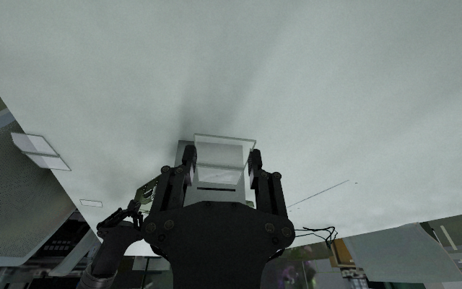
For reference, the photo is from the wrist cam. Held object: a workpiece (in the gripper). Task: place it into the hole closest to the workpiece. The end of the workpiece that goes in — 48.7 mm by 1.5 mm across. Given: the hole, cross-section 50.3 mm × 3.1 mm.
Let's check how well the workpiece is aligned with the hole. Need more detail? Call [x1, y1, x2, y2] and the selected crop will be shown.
[150, 100, 270, 220]
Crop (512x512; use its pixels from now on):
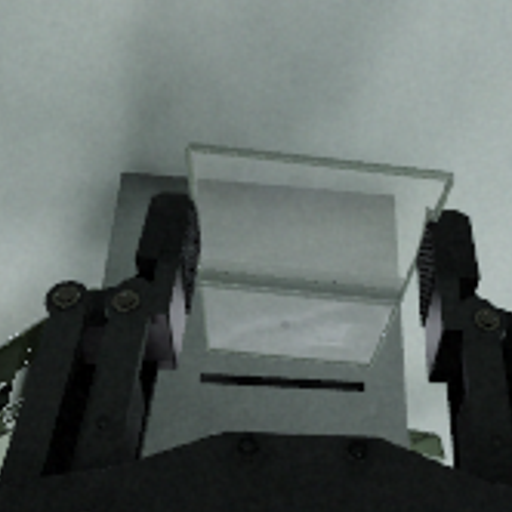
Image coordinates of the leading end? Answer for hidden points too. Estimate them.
[289, 357]
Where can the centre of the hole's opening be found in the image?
[283, 382]
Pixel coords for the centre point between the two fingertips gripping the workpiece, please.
[311, 224]
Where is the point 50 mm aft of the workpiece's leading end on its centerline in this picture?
[301, 290]
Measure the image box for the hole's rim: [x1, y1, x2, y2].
[199, 373, 364, 391]
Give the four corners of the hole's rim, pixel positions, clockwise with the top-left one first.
[200, 373], [364, 382], [364, 391], [199, 383]
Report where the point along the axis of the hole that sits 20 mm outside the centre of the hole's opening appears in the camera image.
[290, 356]
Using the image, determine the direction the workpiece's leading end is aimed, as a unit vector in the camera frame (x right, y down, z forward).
[-0.11, 0.50, 0.86]
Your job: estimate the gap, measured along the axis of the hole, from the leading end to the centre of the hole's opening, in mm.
13.6 mm
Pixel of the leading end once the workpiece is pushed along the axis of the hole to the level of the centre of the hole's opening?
[284, 375]
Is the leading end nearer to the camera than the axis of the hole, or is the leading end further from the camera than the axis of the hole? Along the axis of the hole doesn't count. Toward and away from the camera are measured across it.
further
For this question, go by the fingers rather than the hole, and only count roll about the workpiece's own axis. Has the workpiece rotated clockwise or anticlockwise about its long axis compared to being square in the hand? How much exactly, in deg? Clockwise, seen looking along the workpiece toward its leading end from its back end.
clockwise, 2°
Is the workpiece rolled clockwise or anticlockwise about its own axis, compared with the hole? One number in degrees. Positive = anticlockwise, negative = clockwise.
-4
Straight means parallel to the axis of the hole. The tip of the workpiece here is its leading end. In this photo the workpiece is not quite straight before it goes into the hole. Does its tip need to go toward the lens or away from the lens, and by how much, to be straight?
Toward the lens, 5°
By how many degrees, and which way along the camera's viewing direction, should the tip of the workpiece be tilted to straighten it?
5° toward the camera
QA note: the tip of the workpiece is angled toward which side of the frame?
Right
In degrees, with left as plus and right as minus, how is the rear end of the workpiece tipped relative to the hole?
+2°
